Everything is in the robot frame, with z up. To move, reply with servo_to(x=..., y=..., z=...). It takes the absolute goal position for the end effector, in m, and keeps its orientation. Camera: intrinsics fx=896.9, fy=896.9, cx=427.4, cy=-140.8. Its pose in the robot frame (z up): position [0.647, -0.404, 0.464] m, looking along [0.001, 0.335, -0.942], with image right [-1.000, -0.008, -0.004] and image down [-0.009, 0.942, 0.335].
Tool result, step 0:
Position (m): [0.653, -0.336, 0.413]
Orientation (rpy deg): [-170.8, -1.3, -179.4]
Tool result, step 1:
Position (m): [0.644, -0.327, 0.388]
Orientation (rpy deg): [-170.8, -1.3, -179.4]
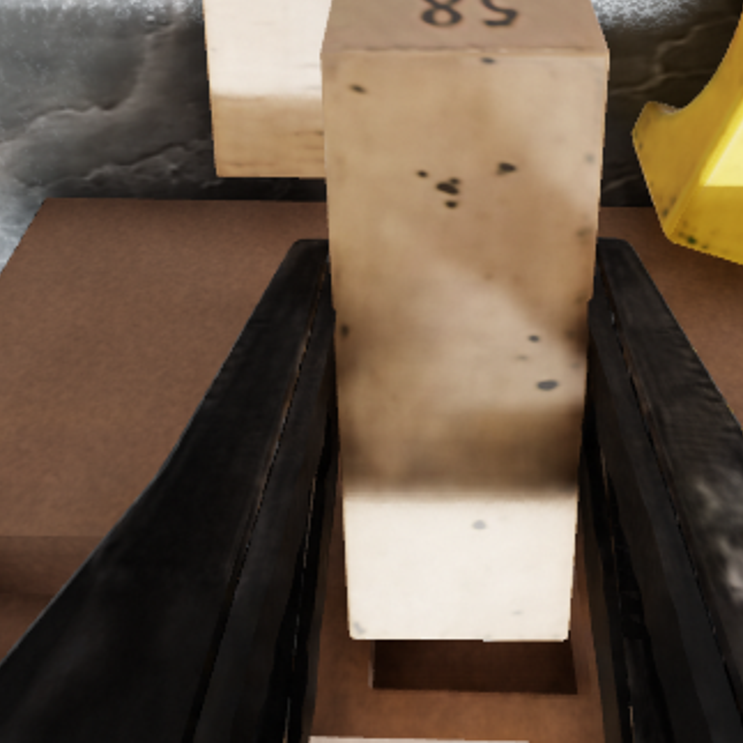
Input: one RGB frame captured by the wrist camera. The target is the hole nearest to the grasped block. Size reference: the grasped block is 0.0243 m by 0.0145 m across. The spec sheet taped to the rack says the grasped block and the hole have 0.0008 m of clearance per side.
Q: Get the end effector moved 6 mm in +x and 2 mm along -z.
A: servo_to(x=0.650, y=-0.327, z=0.386)
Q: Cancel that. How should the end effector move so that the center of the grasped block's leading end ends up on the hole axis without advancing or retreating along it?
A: servo_to(x=0.641, y=-0.327, z=0.387)
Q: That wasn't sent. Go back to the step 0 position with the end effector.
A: servo_to(x=0.653, y=-0.336, z=0.413)
